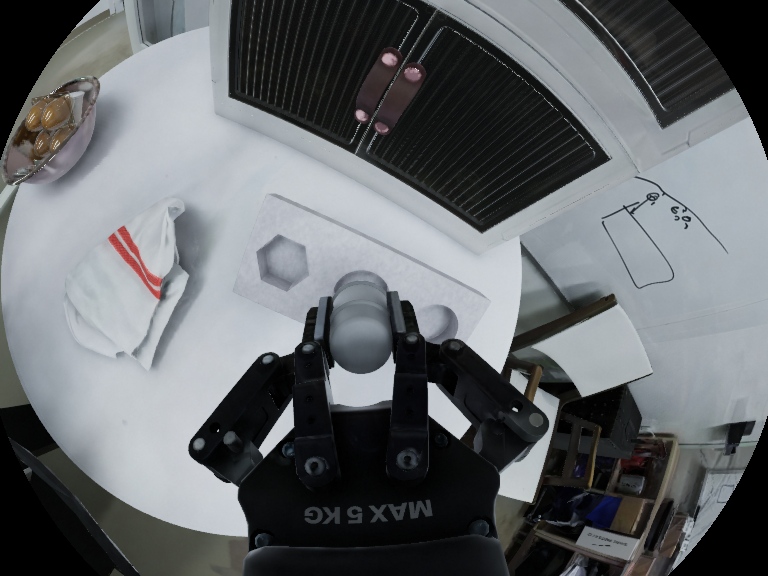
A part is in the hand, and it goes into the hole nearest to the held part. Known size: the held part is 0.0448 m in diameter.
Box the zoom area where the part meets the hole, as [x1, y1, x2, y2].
[260, 230, 470, 440]
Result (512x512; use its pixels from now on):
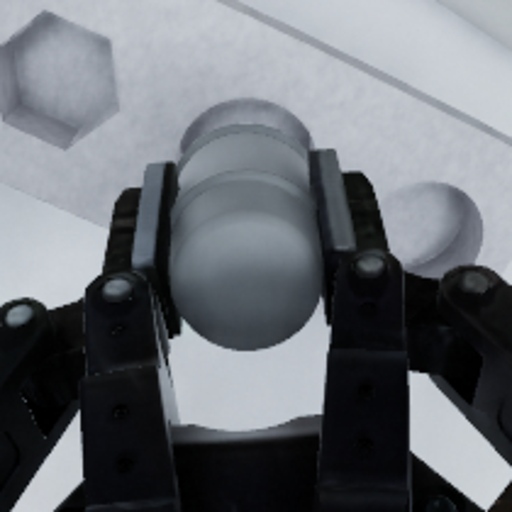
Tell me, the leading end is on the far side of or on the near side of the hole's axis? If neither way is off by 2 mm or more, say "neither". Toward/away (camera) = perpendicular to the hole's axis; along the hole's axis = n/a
Near side
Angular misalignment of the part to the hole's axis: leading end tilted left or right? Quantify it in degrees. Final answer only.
Right, 0.3 degrees
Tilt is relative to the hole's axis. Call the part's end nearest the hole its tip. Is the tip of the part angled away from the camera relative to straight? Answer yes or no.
yes
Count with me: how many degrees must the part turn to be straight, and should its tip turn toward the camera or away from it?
11.4 degrees, toward the camera.
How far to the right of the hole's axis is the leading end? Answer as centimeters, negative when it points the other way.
-0.07
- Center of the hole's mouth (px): (246, 167)
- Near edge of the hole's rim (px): (243, 98)
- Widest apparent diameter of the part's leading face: 155 px
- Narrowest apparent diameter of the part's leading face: 150 px
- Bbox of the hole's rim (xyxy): [175, 98, 317, 230]
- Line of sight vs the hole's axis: 21.3 degrees
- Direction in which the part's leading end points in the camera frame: [-0.09, -0.13, 0.99]
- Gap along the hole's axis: 4.09 cm
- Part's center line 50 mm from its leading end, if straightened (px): (251, 292)
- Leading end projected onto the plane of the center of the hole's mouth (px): (243, 151)
